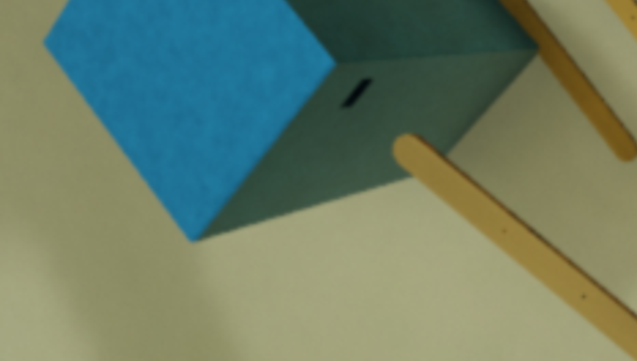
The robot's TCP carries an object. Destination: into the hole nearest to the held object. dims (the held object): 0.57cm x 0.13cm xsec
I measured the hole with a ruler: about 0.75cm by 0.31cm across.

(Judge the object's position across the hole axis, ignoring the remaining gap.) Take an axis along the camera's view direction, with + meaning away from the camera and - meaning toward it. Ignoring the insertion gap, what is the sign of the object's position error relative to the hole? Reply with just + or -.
-
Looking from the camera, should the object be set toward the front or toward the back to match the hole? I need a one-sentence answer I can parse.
It should be set toward the back.
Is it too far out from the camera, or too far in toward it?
Too far in toward the camera, 4 mm.
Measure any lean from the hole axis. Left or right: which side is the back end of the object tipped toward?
Right
